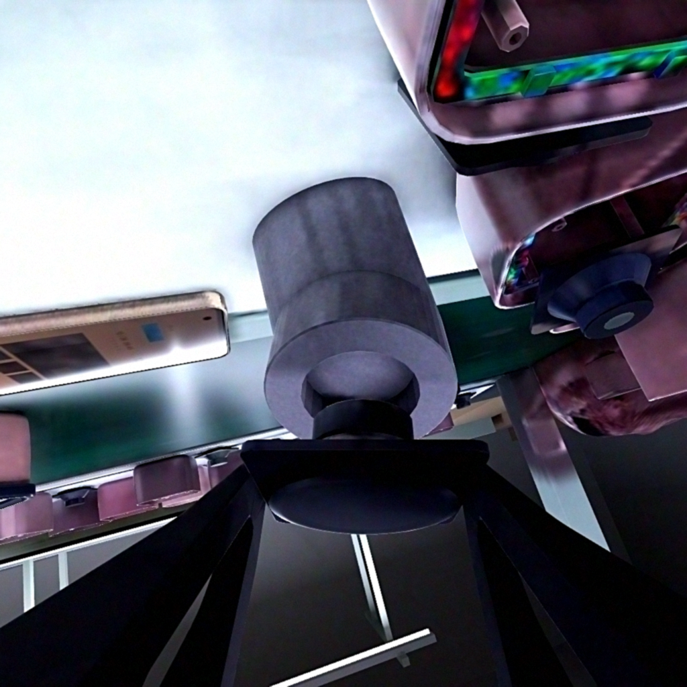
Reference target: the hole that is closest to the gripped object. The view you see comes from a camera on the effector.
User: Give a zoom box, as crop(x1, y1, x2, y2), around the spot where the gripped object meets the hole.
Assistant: crop(170, 230, 580, 640)
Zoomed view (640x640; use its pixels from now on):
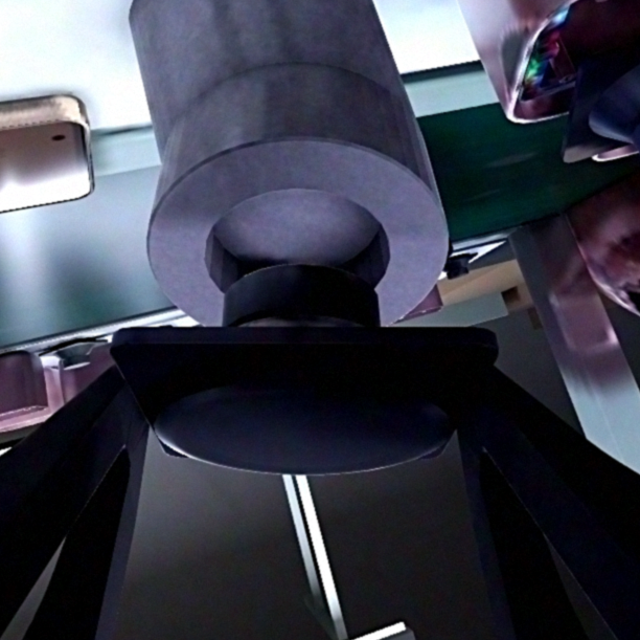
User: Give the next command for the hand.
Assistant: Tilt the gripped object's tail end 12° nearer to the camera, pivoting on its leading end. Move the gripped object 21.0 mm further from the camera. Then slide it straight in.
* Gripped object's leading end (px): [300, 301]
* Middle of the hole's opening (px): [296, 258]
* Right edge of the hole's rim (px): [390, 256]
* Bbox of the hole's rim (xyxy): [204, 188, 390, 317]
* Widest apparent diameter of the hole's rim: 186 px
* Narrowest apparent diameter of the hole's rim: 129 px
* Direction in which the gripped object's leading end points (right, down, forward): [0.02, -0.79, 0.62]
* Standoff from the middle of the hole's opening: 30.1 mm
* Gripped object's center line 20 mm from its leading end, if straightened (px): [303, 400]
